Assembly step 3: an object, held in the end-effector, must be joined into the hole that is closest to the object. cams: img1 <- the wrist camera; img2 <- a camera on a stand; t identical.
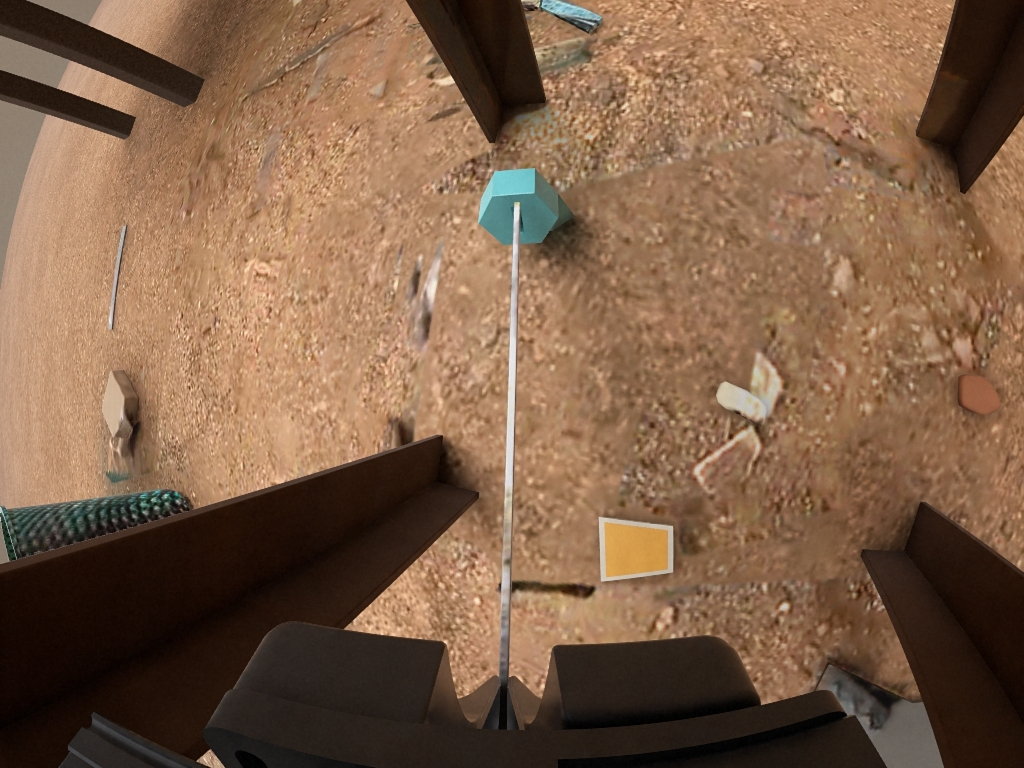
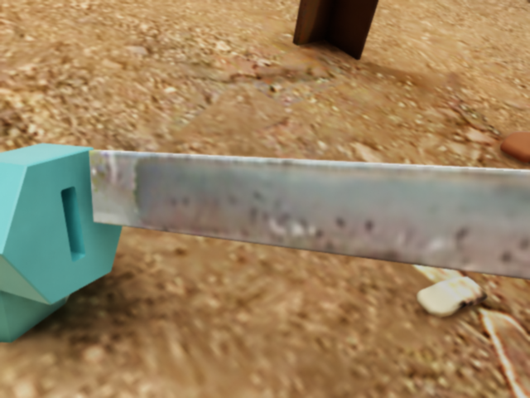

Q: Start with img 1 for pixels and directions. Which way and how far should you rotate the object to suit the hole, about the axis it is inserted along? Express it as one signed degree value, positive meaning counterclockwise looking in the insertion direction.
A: +7°
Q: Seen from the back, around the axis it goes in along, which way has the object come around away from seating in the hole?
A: Clockwise
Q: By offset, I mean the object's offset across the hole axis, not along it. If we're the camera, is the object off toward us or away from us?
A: toward us
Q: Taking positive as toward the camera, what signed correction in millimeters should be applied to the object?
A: -11.4 mm
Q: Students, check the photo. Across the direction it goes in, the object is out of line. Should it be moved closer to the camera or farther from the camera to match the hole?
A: Farther
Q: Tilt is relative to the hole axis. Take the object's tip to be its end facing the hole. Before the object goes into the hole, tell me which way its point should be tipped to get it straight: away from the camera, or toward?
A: Toward
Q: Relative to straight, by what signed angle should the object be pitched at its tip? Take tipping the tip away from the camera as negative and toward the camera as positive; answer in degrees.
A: +2°
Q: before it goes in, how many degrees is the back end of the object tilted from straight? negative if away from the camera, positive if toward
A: +2°
